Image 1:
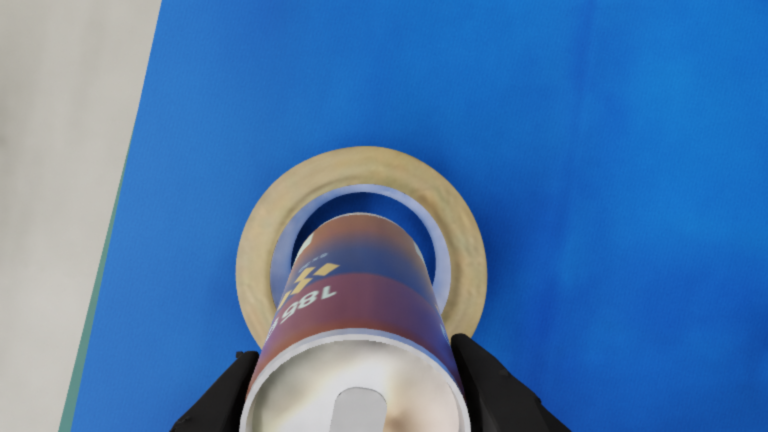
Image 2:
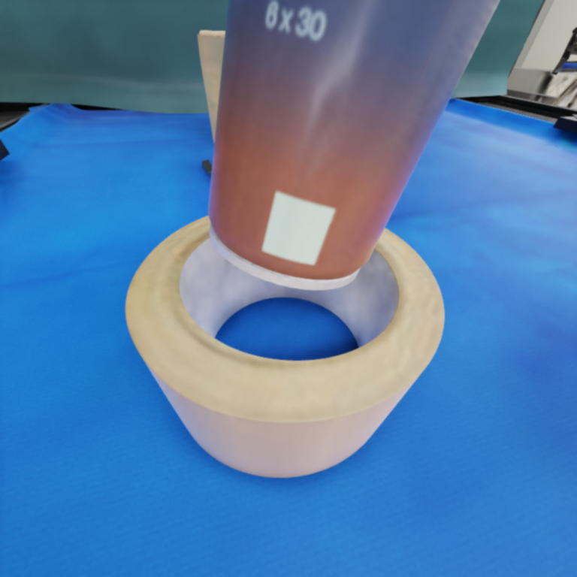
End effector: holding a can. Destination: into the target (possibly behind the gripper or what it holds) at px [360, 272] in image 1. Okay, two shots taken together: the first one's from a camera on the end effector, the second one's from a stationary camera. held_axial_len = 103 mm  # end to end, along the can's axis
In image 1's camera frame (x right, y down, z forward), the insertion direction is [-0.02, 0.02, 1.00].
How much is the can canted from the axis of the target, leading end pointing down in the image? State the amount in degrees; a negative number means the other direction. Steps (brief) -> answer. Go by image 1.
Leading end at (360, 272)
50 mm back along its center line: (358, 329)
If it were straight, that would be at (356, 286)
The difference has a component of 43.9 px down in the image
At about 3.2 px/mm, that's 43.9 / 3.2 = 13.7 mm
Its tail end leans asin(13.7 / 50) = 16° that way, so its leading end points up in the image
So: -16
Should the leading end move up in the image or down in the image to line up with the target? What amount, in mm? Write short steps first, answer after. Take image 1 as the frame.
Leading end at (360, 272), target at (360, 272)
Gap along the axis ≈ 11.5 mm
Pushed straight in, it lands at (360, 270)
Its miss has a component of 2.4 px up in the image
Scale that way ≈ 2.36 px/mm
Offset = 2.4 / 2.36 = 1.0 mm
So: down, 1.0 mm
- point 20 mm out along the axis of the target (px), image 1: (359, 277)
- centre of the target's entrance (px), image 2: (288, 269)
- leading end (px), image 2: (287, 243)
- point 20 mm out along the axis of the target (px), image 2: (291, 220)
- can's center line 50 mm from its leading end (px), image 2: (343, 50)
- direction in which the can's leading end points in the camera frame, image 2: [-0.26, 0.79, 0.55]
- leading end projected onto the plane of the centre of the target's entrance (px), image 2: (286, 270)
